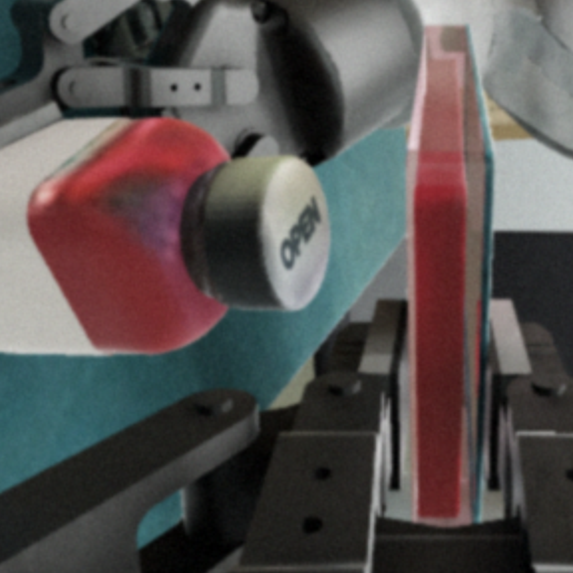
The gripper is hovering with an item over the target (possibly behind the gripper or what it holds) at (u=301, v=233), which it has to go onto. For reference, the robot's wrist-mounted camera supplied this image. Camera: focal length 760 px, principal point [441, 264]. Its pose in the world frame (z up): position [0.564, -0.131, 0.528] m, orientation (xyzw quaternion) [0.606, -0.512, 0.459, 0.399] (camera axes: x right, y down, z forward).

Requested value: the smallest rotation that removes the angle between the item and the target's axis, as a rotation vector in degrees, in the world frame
[-15, -3, 0]

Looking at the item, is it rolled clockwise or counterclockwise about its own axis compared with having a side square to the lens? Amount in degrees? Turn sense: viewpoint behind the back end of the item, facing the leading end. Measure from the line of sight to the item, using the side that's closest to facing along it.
Counterclockwise, 24 deg

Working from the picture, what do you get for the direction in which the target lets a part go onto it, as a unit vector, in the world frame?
[0.00, 0.00, -1.00]

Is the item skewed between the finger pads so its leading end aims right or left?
Left

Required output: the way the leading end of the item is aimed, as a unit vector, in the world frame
[-0.05, 0.26, -0.97]

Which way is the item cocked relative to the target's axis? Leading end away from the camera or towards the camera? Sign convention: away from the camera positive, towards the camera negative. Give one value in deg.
-15

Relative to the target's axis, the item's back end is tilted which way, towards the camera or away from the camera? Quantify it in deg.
Away, 15 deg

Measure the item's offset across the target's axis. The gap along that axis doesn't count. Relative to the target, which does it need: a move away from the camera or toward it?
away

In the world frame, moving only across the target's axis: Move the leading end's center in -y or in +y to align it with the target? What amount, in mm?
-y, 9.1 mm
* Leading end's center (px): [419, 240]
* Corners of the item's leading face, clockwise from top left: [425, 23], [425, 277], [411, 567], [405, 155]
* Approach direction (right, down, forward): [-0.97, -0.01, 0.26]
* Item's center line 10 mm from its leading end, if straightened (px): [458, 240]
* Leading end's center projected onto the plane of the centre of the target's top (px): [285, 240]
